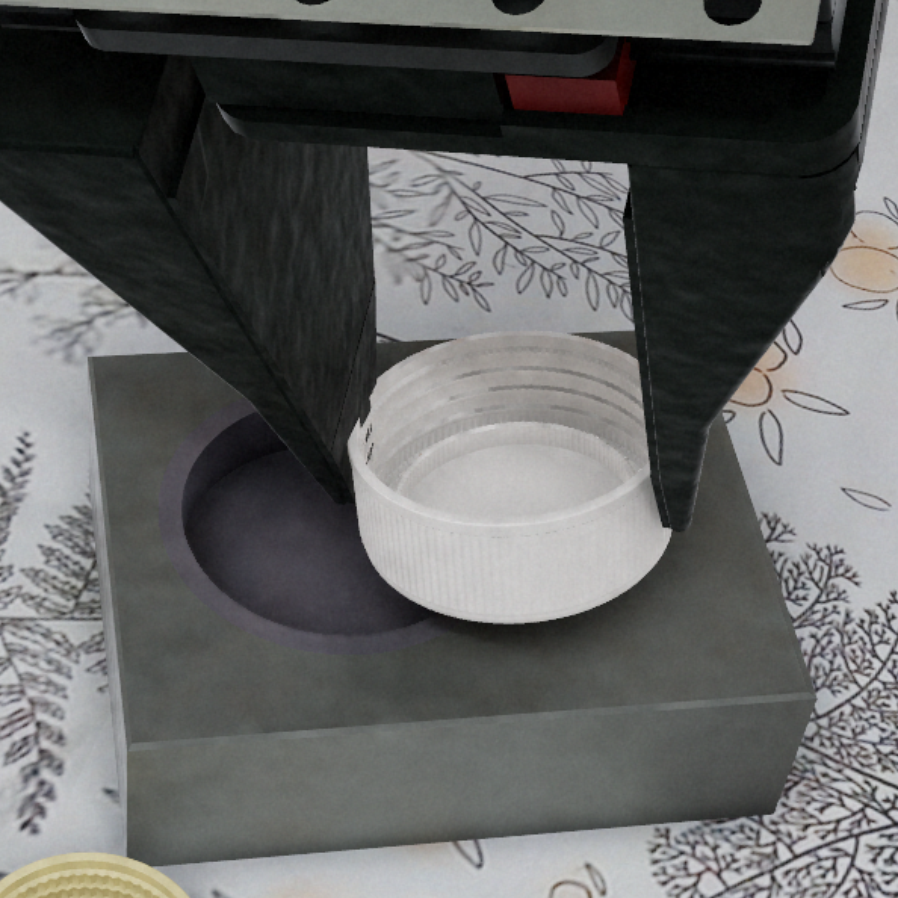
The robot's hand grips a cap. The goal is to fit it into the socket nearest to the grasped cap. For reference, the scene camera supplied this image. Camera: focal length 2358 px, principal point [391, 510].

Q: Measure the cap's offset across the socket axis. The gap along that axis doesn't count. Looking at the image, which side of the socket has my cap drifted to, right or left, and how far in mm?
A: Right, 23.1 mm
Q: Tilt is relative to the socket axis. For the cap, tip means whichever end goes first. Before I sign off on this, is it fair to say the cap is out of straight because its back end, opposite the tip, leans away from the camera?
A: Yes
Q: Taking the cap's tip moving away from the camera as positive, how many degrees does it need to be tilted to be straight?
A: 10°
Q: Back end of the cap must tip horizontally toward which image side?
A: Right
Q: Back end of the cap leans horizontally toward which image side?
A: Left
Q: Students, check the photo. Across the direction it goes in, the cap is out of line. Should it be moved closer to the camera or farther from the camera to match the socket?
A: Farther
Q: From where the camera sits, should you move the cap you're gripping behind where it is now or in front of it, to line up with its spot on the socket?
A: Behind
